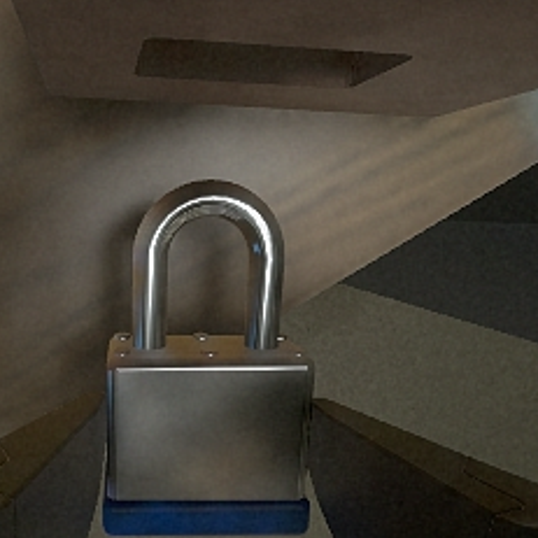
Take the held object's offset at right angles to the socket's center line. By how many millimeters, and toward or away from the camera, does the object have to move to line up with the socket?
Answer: 6 mm toward the camera.

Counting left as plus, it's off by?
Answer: 7 mm

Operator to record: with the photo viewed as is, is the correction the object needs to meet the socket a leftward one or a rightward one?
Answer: Rightward

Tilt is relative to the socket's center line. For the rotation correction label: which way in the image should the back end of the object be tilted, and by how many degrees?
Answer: Left, 2°

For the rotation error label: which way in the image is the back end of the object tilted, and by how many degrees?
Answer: Right, 2°
